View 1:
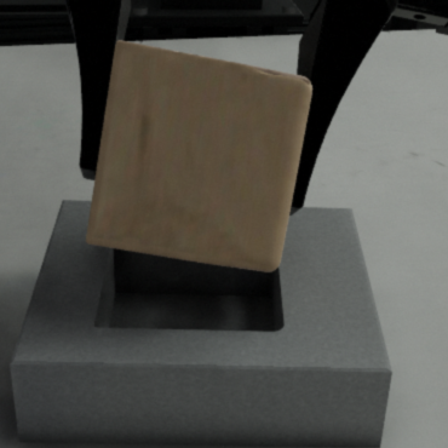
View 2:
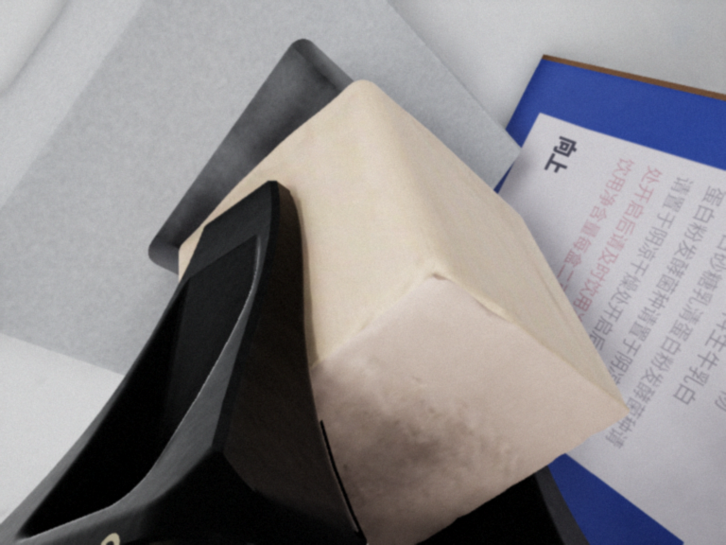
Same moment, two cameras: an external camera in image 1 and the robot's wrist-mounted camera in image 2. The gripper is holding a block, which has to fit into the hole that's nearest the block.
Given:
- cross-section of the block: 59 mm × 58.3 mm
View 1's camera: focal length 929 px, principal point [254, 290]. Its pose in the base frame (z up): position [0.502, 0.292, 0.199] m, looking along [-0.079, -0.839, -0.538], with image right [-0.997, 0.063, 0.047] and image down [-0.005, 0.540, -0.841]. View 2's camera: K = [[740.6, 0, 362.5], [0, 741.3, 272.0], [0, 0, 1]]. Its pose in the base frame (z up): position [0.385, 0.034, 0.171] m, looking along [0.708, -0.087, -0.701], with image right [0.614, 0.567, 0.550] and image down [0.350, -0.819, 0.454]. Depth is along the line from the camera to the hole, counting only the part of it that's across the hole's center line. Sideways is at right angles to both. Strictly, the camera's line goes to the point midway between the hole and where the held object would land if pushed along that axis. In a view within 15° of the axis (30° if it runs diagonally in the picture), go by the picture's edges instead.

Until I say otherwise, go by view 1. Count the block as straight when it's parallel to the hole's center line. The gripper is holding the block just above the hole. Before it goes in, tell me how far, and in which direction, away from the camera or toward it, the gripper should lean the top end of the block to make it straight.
22 degrees, toward the camera
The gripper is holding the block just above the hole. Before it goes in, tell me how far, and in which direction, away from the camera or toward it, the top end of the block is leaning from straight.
22 degrees, away from the camera
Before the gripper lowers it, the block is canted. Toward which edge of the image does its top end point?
Right
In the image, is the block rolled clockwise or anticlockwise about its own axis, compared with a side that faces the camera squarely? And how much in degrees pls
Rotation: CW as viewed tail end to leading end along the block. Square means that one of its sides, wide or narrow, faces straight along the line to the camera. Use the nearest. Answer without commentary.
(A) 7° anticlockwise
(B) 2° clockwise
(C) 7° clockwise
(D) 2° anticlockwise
D
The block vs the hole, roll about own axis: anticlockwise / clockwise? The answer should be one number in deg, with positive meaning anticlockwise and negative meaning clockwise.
1
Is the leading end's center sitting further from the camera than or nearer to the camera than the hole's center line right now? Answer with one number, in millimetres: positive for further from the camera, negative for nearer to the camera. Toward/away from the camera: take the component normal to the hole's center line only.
-2
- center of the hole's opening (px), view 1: [192, 279]
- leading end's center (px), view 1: [182, 247]
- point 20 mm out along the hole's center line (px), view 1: [193, 227]
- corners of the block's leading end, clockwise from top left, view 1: [99, 222], [261, 249], [279, 276], [84, 244]
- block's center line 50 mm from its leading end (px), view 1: [208, 94]
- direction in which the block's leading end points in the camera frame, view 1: [-0.18, 0.97, 0.16]
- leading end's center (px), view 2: [353, 230]
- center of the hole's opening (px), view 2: [309, 207]
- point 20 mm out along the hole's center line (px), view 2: [354, 242]
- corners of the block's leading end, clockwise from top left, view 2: [170, 245], [360, 64], [521, 215], [349, 349]
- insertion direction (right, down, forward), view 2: [-0.55, -0.45, 0.70]
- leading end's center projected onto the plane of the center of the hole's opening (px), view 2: [323, 206]
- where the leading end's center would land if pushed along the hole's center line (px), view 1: [182, 282]
